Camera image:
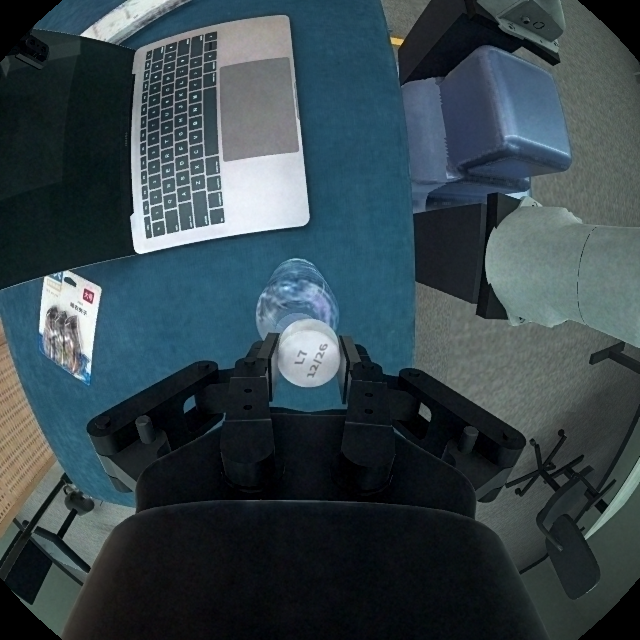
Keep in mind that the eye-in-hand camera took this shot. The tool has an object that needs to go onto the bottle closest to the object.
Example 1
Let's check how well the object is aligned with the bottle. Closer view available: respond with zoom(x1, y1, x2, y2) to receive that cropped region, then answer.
zoom(240, 290, 350, 400)
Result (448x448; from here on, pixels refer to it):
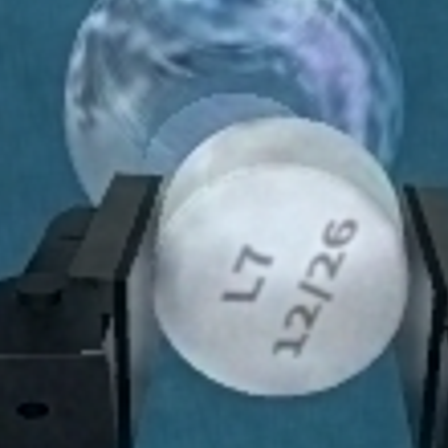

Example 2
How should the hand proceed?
Tilt the object's back end 3 degrees to the right, pivoting on its leading end. Shift the object 5.5 mm to the left and 5.1 mm toward the viewer. Then slide it straight on.
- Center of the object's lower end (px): x=280, y=229
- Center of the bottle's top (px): x=235, y=185
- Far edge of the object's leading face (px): x=291, y=334
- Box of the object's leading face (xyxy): [161, 115, 400, 334]
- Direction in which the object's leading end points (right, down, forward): [-0.03, -0.31, 0.95]
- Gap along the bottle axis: 5.0 mm
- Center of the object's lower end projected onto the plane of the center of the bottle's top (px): x=278, y=216
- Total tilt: 4 degrees
